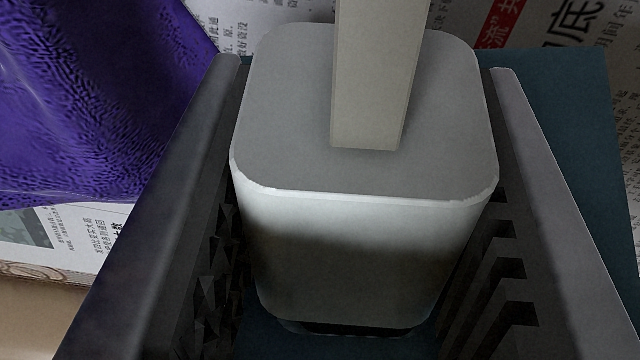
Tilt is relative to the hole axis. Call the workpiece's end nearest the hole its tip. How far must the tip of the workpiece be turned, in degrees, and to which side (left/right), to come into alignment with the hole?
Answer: 7 degrees, right
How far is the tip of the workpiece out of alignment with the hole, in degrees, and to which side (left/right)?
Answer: 7 degrees, left
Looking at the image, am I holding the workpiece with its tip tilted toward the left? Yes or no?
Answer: Yes
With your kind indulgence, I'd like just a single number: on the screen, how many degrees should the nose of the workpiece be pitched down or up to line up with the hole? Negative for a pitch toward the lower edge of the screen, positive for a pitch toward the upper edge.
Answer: +20°
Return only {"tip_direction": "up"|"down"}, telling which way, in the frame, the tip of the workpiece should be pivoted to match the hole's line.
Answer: {"tip_direction": "up"}
